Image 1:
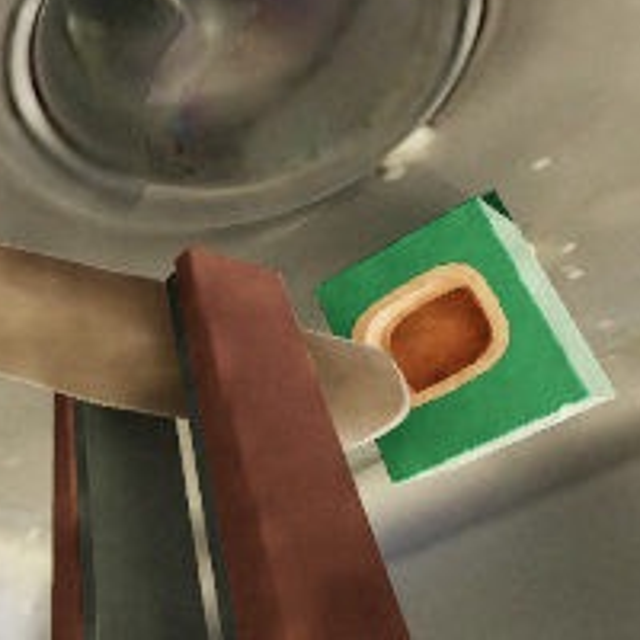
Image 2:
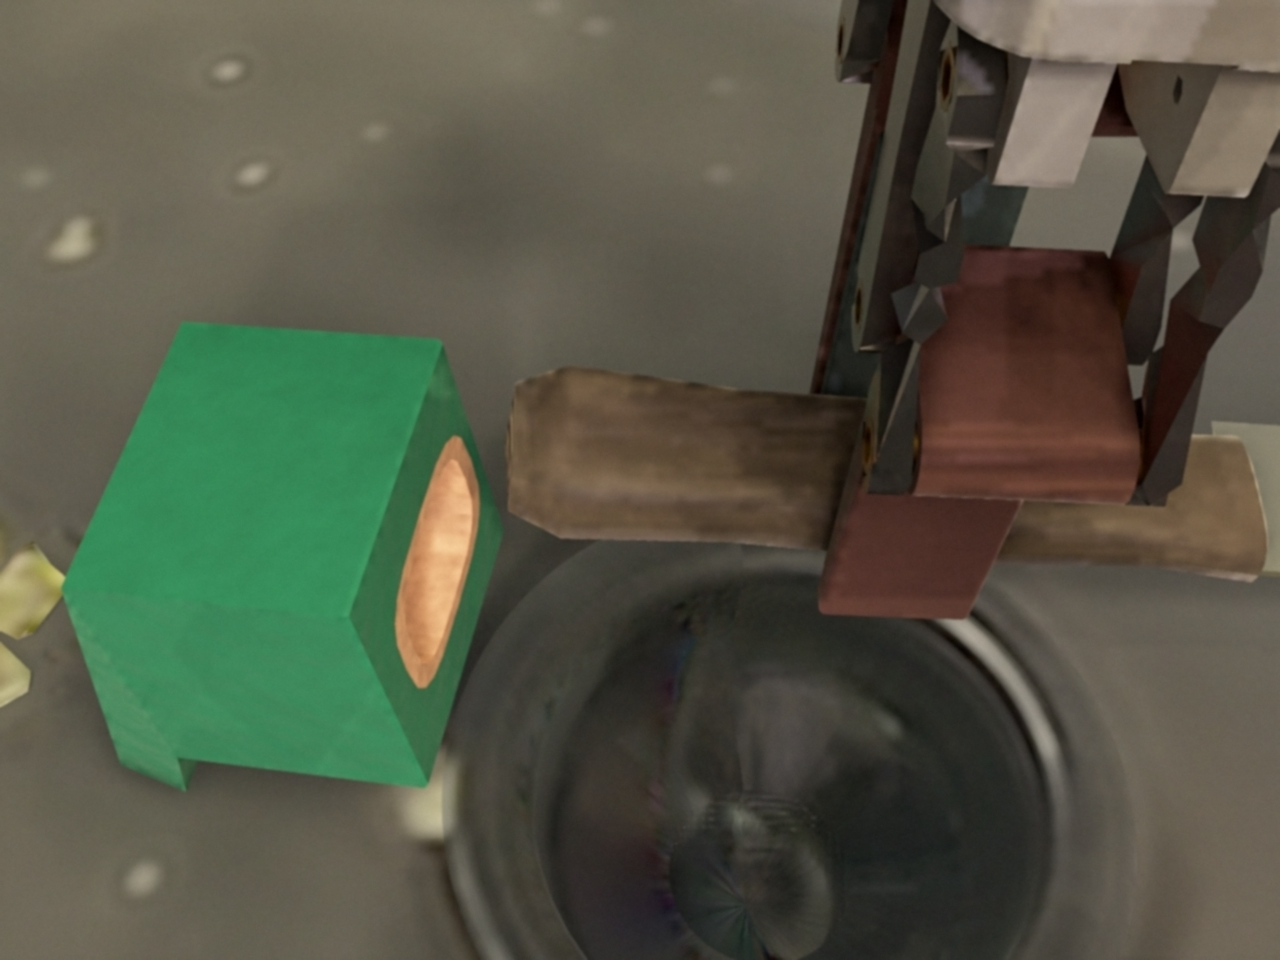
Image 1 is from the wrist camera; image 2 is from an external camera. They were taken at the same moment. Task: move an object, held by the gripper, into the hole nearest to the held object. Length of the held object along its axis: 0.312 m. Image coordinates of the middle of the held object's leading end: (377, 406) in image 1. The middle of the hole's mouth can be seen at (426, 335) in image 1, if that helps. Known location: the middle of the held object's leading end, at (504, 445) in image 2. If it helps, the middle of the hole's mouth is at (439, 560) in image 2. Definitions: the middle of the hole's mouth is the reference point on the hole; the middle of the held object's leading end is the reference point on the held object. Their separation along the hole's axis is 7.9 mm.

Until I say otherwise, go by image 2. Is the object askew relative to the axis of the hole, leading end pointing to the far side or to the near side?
near side
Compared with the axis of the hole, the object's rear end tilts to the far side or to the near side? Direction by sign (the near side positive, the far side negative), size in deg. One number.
-18
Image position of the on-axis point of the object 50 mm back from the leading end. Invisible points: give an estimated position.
(856, 474)
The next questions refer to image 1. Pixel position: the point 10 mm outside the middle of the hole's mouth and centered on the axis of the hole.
(410, 332)
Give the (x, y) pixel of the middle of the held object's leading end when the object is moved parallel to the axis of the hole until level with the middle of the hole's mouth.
(391, 406)
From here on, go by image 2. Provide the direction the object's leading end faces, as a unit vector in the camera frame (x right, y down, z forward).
[-0.99, -0.08, -0.09]
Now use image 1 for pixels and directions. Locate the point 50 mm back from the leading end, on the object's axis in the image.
(194, 359)
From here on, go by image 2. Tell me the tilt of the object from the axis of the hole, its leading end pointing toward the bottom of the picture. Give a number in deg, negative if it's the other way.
0
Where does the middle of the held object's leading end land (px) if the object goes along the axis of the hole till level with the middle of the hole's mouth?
(451, 440)
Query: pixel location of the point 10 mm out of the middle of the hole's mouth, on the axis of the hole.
(507, 567)
